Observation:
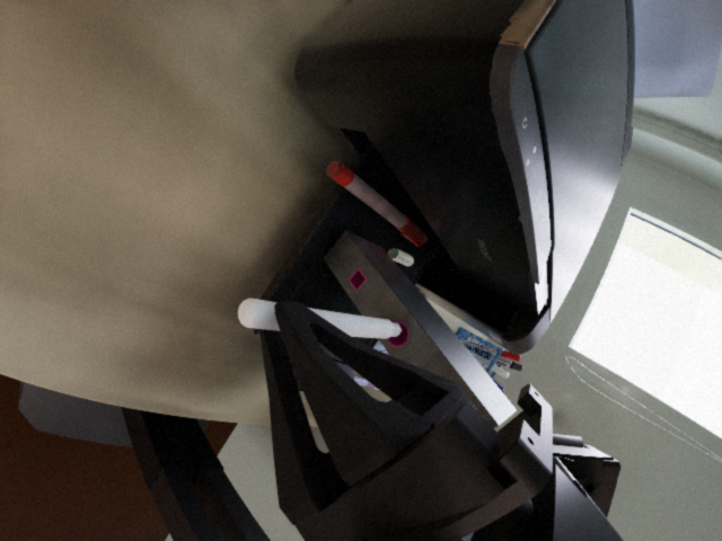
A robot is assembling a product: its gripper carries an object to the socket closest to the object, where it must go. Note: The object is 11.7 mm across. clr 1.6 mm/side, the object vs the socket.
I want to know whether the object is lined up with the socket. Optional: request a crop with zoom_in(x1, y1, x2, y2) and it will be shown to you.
zoom_in(320, 280, 440, 400)
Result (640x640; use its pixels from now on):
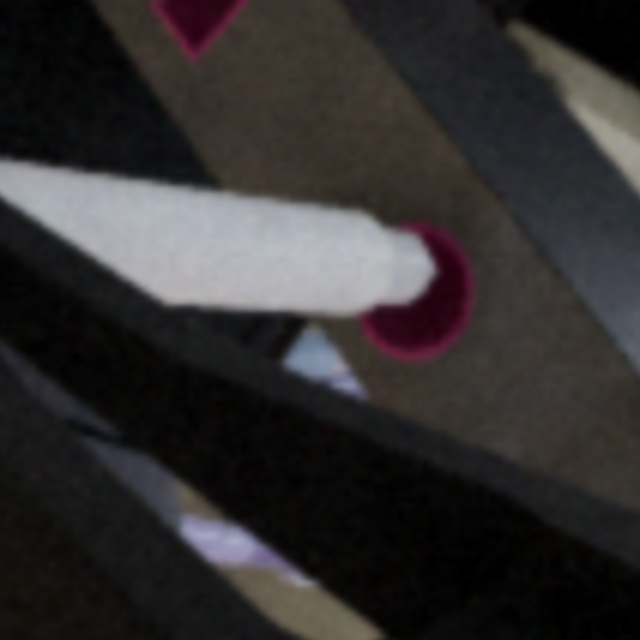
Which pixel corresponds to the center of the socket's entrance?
(413,291)
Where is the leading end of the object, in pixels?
(430,270)
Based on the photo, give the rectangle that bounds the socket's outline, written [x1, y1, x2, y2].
[361, 231, 466, 352]
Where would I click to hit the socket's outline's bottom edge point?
(407,351)
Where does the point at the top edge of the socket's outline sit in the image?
(419,230)
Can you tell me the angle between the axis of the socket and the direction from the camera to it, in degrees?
31
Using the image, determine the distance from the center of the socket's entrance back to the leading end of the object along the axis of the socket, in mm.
1
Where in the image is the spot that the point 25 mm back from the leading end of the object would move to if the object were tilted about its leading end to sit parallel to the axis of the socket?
(313,258)
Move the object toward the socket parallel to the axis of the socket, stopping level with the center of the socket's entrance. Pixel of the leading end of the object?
(434,270)
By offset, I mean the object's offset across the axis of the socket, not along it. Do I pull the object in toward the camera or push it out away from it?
Push it out away from the camera, 3 mm.
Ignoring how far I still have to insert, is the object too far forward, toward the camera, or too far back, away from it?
It's too far forward.
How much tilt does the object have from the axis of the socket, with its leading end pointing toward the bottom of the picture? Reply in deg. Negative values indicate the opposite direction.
0
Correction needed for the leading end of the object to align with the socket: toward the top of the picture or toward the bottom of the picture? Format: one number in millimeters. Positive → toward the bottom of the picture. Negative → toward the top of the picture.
3
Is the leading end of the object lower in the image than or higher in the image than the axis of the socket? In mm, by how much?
3 mm higher
